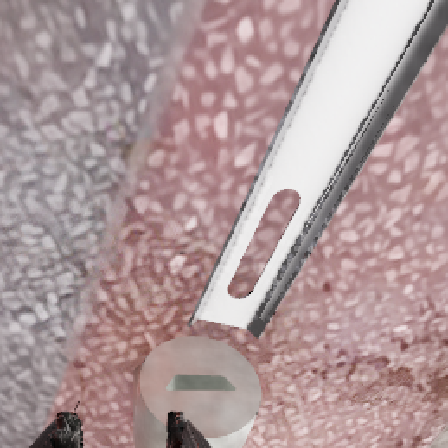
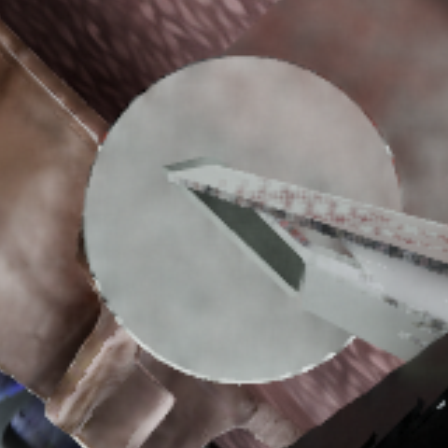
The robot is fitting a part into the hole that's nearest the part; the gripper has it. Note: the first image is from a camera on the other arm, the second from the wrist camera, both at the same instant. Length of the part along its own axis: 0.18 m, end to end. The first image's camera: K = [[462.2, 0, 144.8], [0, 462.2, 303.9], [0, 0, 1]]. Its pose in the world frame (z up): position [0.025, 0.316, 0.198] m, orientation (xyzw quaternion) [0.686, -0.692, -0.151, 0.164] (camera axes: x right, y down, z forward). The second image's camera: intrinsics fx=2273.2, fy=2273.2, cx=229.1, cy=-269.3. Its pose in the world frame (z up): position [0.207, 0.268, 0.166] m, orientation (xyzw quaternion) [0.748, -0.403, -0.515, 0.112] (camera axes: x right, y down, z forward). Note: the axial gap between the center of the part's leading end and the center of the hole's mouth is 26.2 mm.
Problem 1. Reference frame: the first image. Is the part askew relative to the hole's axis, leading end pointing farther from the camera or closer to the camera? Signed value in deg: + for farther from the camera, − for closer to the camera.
-9.4

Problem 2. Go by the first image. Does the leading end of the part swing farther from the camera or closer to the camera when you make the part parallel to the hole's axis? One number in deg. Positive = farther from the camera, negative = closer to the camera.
9.4

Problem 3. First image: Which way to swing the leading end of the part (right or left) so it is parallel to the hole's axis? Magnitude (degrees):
10.1 deg right

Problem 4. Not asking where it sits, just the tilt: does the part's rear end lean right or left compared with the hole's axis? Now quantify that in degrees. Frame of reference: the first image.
10.1 deg right

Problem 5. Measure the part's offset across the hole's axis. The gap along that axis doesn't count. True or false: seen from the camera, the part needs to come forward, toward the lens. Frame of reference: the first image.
True

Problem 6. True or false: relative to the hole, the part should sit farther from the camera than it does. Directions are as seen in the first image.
False
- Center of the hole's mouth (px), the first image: [200, 382]
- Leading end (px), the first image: [222, 327]
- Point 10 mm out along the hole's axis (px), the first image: [204, 363]
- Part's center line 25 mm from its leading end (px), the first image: [260, 254]
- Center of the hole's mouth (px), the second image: [243, 216]
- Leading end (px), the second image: [251, 226]
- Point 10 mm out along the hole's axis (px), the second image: [238, 214]
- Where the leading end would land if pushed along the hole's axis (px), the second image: [260, 228]
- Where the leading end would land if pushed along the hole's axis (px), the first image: [208, 381]
